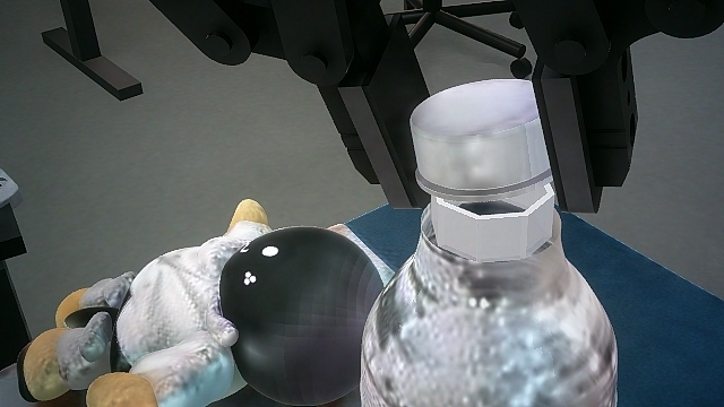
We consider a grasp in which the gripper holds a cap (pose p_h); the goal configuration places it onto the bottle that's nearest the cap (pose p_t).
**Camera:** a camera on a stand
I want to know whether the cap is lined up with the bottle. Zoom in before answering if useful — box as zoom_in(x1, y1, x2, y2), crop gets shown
zoom_in(330, 60, 540, 270)
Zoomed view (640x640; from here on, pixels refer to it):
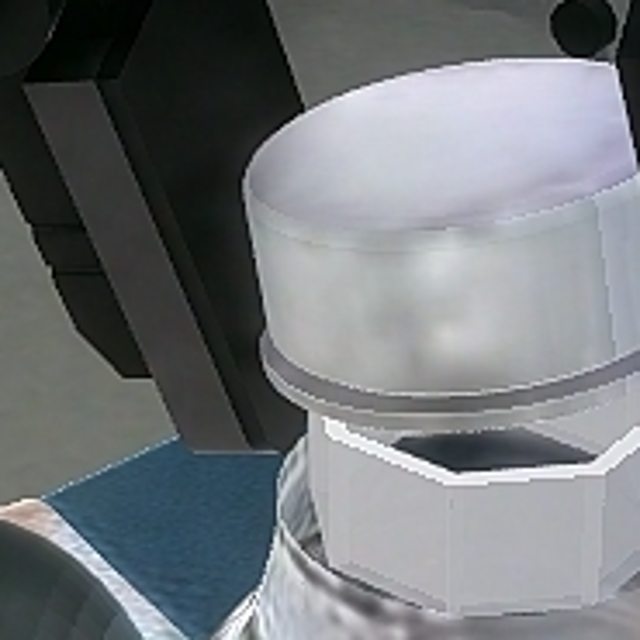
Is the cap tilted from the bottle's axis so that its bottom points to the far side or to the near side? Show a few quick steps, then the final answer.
If it were straight, the cap would be seen about 60° from end-on
It's seen about 65° from end-on
Its rear end leans 65 - 60 = 5° to the far side, so its bottom points to the near side
=> Near side
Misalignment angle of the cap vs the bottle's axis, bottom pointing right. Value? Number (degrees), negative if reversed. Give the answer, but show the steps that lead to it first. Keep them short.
Bottom at (491, 325)
10 mm back along its center line: (472, 190)
If it were straight, that would be at (494, 194)
The difference has a component of 22.4 px left
At about 15.3 px/mm, that's 22.4 / 15.3 = 1.5 mm
Its rear end leans asin(1.5 / 10) = 9° that way, so its bottom points right
=> 9
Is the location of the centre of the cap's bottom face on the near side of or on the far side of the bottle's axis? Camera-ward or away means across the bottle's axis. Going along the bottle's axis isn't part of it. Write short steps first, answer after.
Bottom at (491, 325), bottle at (492, 382)
Gap along the axis ≈ 3.5 mm
Pushed straight on, it lands at (490, 368)
Its miss has a component of 13.9 px to the far side
Scale that way ≈ 7.59 px/mm
Offset = 13.9 / 7.59 = 1.8 mm
=> Far side
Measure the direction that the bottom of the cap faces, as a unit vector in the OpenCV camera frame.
[0.19, 0.88, 0.44]
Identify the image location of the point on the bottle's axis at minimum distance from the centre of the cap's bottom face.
(493, 339)
